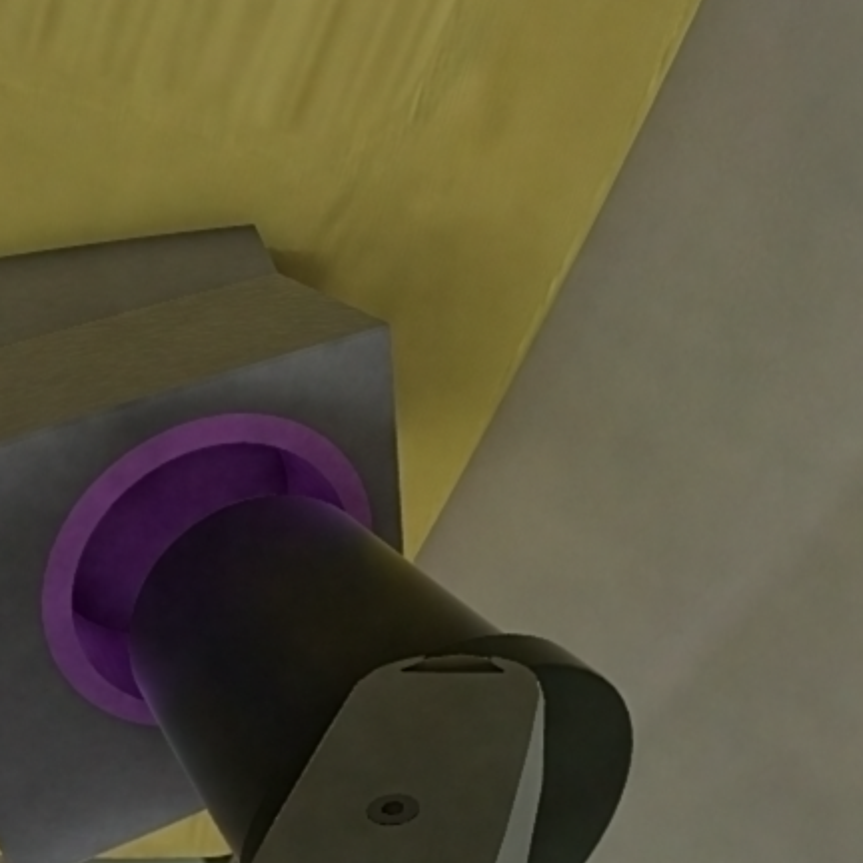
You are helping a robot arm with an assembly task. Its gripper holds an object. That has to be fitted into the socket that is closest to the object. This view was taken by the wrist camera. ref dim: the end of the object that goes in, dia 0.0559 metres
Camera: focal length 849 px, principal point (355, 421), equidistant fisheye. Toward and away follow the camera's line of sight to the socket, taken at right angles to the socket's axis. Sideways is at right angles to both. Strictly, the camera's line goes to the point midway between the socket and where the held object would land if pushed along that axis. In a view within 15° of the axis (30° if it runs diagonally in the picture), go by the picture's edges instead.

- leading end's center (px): (257, 618)
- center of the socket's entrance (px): (219, 584)
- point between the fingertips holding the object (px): (492, 810)
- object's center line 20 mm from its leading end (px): (300, 668)
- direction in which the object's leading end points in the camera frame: [-0.49, -0.28, 0.83]
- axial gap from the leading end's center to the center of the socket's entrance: 6.7 mm
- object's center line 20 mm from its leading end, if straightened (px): (305, 674)
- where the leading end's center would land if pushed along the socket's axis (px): (243, 601)
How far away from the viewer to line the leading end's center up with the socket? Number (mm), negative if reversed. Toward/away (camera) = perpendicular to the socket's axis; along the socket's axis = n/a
-7.9
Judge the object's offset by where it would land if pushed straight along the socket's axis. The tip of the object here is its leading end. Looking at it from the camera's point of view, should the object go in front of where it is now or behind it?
front
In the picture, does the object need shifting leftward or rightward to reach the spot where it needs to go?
It needs shifting leftward.
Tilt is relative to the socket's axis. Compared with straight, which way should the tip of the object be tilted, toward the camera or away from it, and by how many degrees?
Toward the camera, 5°
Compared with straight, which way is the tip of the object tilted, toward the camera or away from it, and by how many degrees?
Away from the camera, 5°
